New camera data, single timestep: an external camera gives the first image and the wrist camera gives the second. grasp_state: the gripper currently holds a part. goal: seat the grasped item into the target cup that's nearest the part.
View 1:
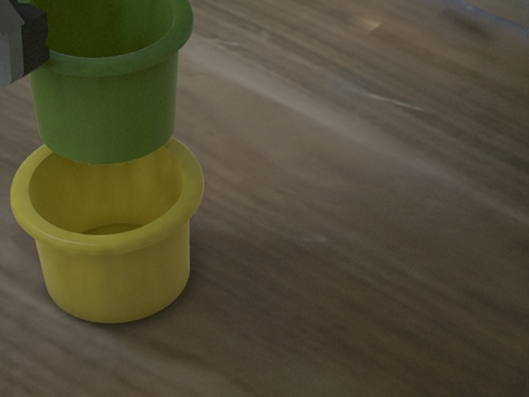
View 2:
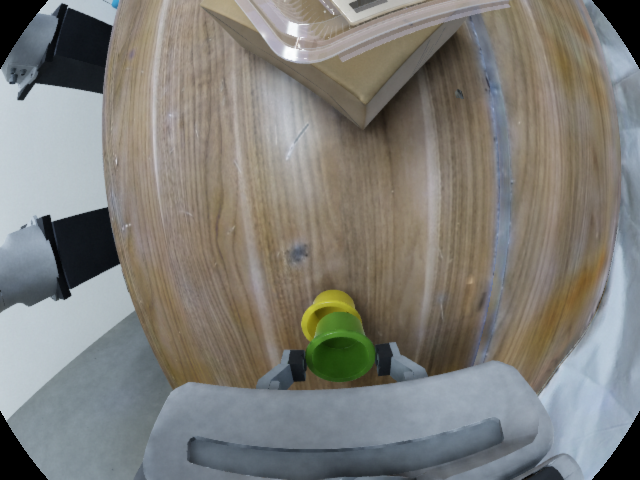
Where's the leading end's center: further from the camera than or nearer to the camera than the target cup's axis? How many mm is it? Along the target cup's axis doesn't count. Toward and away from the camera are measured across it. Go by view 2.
nearer, 6.6 mm

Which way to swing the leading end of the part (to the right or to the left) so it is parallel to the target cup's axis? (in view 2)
right

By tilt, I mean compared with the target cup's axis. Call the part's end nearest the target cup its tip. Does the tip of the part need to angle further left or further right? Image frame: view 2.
Further right
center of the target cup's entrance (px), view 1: [106, 181]
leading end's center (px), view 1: [107, 124]
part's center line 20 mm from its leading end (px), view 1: [103, 65]
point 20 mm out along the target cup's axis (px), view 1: [99, 126]
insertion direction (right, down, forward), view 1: [0.04, 0.76, 0.65]
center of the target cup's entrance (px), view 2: [331, 327]
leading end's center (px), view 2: [339, 331]
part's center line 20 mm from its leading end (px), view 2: [340, 345]
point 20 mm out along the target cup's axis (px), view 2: [329, 341]
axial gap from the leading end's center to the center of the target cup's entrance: 13.0 mm
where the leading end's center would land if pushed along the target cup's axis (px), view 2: [340, 322]
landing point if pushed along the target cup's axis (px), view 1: [111, 160]
